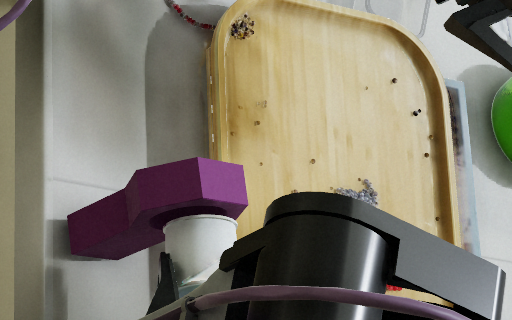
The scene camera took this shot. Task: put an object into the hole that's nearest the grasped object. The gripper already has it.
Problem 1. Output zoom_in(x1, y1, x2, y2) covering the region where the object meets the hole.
zoom_in(120, 150, 290, 320)
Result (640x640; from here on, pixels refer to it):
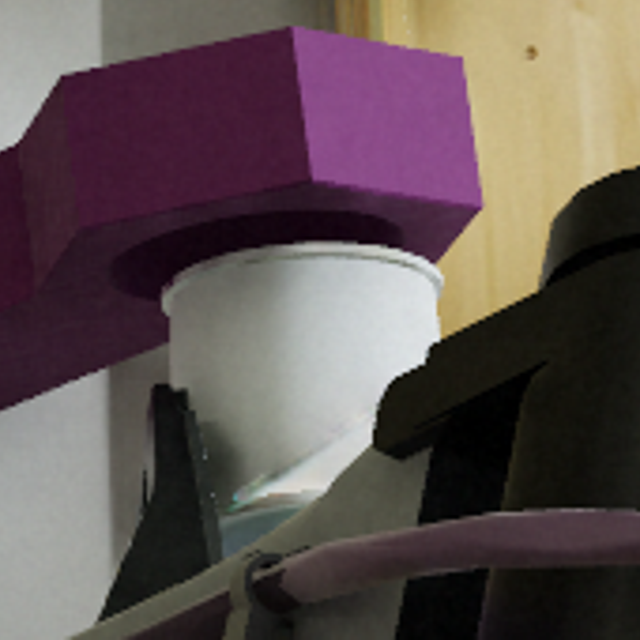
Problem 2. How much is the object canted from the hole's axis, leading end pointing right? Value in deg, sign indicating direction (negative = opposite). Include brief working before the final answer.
Leading end at (301, 286)
30 mm back along its center line: (311, 451)
If it were straight, that would be at (323, 451)
The difference has a component of 12.4 px left
At about 5.8 px/mm, that's 12.4 / 5.8 = 2.1 mm
Its back end leans asin(2.1 / 30) = 4° that way, so its leading end points right
So: 4
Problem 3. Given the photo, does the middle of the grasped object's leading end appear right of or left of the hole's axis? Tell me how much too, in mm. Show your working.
Leading end at (301, 286), hole at (255, 257)
Gap along the axis ≈ 3.2 mm
Pushed straight in, it lands at (299, 268)
Its miss has a component of 41.5 px right
Scale that way ≈ 5.78 px/mm
Offset = 41.5 / 5.78 = 7.2 mm
So: Right, 7.2 mm
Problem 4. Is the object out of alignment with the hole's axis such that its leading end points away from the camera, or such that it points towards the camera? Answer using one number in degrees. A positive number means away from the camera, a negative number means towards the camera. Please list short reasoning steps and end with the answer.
If it were straight, the object would be seen about 74° from end-on
It's seen about 72° from end-on
Its back end leans 74 - 72 = 2° towards the camera, so its leading end points away from the camera
So: 2
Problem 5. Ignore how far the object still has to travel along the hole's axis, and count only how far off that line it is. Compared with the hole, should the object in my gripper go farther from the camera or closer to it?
It should go closer to the camera.
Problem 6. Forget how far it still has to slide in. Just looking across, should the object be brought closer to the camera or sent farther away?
closer
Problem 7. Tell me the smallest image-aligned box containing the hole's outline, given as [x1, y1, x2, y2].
[105, 209, 406, 303]
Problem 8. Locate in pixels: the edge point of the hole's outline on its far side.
(261, 299)
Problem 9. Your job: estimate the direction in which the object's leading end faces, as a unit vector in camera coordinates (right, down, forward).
[-0.06, -0.94, 0.33]
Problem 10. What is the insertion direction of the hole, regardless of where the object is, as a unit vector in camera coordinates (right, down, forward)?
[-0.13, -0.94, 0.31]
